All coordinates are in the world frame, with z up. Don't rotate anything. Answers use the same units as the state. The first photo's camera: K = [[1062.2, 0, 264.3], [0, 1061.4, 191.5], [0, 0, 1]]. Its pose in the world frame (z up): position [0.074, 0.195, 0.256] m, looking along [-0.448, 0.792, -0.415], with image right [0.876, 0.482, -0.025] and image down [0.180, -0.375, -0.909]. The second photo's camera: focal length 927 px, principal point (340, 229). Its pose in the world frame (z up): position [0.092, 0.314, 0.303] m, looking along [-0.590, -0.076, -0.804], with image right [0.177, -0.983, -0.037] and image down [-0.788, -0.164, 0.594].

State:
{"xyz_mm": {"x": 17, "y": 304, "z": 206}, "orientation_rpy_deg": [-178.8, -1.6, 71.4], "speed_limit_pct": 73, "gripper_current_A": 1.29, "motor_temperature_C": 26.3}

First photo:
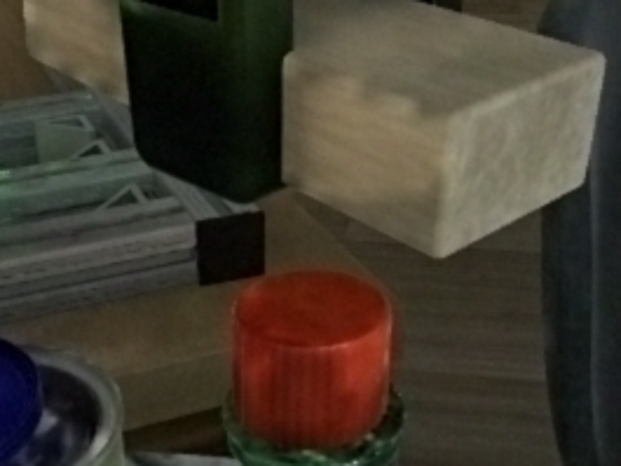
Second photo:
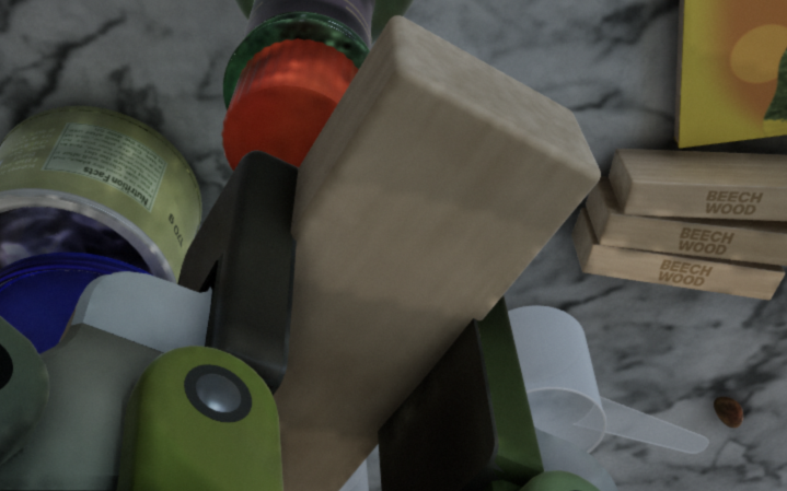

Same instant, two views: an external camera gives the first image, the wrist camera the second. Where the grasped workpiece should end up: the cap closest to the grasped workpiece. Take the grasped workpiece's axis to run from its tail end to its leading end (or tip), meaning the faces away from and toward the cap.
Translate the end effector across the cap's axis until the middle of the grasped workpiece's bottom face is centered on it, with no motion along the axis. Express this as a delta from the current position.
{"x": 2, "y": 8, "z": 0}
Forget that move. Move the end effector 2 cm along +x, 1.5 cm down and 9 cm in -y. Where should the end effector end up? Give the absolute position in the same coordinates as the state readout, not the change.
{"x": 37, "y": 214, "z": 191}
